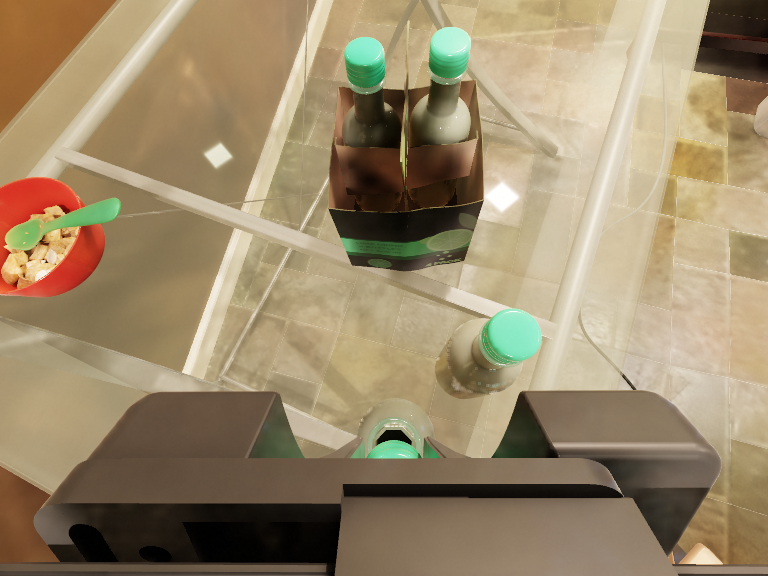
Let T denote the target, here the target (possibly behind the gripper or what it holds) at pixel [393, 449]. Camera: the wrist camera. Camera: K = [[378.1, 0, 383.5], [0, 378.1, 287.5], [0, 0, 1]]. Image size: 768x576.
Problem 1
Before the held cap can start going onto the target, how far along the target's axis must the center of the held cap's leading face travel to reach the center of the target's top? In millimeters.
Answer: Unclear when looking along the axis: about 4 to 23 mm. A look from the side would help.
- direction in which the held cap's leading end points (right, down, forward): [0.01, 0.18, 0.98]
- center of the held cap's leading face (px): (394,473)
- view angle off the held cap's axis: 16 deg

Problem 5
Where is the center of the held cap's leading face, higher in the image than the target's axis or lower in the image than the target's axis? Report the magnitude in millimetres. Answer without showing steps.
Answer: 8.2 mm lower

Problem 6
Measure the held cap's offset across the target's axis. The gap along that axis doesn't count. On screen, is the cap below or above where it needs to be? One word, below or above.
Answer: below
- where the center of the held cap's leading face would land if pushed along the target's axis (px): (394,469)

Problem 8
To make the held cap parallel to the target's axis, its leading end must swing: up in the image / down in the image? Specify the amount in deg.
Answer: Hard to tell from this view: probably between 30 deg up and 15 deg down. I'd look again from closer, or from another side.

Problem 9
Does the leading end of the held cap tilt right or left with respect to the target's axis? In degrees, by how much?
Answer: Can't tell exactly from this view: somewhere between 31 deg left and 14 deg right. I'd look again from closer, or from another side.

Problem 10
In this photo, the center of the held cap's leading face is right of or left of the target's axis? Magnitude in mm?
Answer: 0.4 mm right
